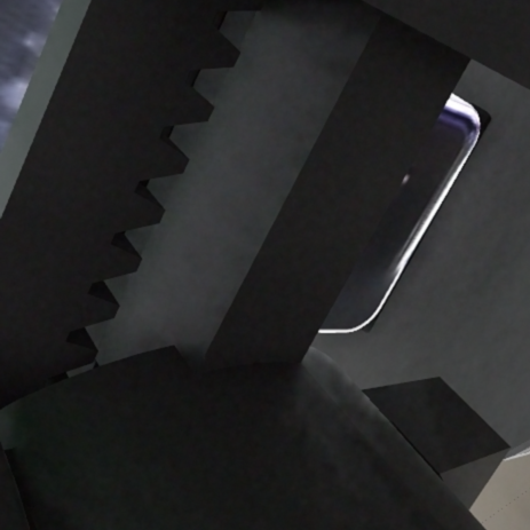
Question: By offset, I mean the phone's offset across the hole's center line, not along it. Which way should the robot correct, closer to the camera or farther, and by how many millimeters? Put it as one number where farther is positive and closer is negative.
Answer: +2 mm

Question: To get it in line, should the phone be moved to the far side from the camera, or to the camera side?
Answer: To the far side from the camera, 2 mm.

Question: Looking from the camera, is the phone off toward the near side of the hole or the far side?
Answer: Near side
